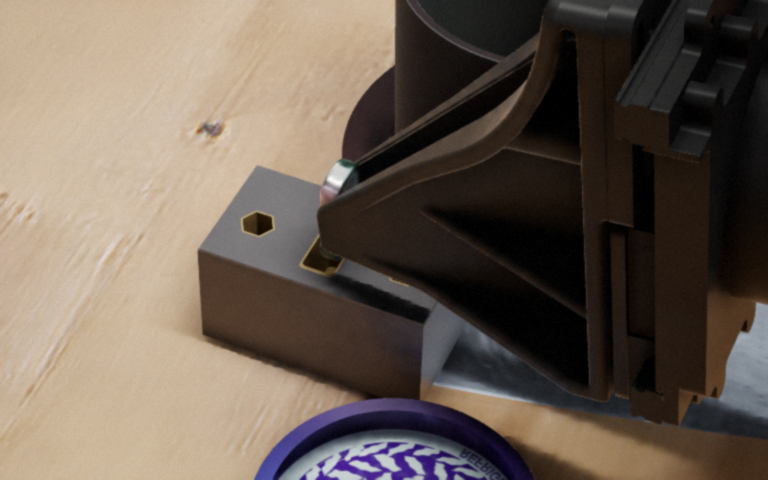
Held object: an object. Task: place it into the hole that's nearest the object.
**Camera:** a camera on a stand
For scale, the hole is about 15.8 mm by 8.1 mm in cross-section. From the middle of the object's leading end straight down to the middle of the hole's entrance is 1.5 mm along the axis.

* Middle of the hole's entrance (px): (330, 247)
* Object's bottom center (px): (340, 248)
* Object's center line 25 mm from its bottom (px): (340, 172)
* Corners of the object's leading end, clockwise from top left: (341, 231), (358, 237), (339, 266), (321, 260)
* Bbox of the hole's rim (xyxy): [301, 221, 359, 275]
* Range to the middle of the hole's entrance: 47.7 cm
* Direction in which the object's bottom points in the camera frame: [-0.01, 0.69, 0.72]
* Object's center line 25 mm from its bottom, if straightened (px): (341, 171)
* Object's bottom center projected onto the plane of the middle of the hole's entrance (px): (340, 253)
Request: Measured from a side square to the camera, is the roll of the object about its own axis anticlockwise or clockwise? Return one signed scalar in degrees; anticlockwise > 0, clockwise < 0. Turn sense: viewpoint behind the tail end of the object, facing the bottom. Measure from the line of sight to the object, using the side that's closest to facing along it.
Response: -27
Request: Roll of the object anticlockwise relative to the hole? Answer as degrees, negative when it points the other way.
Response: -2
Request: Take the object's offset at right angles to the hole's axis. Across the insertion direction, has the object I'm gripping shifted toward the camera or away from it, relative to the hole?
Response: It has shifted toward the camera.
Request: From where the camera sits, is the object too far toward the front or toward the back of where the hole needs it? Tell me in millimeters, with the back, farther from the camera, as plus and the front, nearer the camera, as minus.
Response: -1.7 mm
